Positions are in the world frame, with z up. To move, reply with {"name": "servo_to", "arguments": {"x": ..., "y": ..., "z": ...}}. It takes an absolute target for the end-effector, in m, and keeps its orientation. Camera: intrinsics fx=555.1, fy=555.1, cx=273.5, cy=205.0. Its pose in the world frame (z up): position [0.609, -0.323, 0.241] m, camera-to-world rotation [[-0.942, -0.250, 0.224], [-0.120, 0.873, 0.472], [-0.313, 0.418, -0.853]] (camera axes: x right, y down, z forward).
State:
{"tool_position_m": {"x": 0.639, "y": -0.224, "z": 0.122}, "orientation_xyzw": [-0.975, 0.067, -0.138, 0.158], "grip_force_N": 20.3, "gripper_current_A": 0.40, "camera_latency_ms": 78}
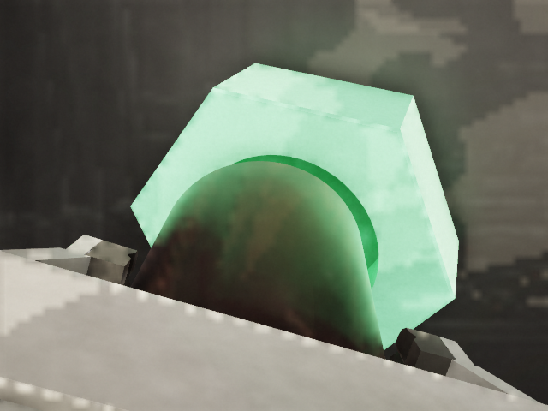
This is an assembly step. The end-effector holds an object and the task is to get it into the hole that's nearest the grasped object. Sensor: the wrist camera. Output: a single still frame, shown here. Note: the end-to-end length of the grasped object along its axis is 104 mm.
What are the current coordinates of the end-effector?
{"x": 0.639, "y": -0.224, "z": 0.122}

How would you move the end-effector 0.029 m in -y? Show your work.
Now at {"x": 0.639, "y": -0.224, "z": 0.122}
Move by {"x": 0.000, "y": -0.029, "z": 0.000}
x: 0.639 + 0.000 = 0.639
y: -0.224 - 0.029 = -0.253
z: 0.122 + 0.000 = 0.122
Answer: {"name": "servo_to", "arguments": {"x": 0.639, "y": -0.253, "z": 0.122}}

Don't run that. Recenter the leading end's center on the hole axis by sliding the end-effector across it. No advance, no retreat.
{"name": "servo_to", "arguments": {"x": 0.635, "y": -0.221, "z": 0.122}}

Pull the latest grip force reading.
20.3 N
